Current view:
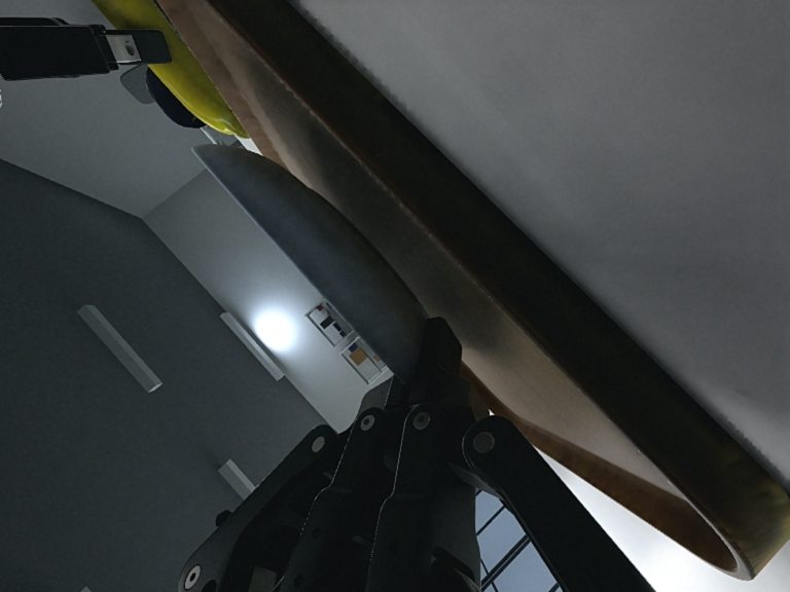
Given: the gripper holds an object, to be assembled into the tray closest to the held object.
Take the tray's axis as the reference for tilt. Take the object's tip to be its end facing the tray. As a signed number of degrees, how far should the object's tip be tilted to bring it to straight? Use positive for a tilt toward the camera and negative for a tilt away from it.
+2°
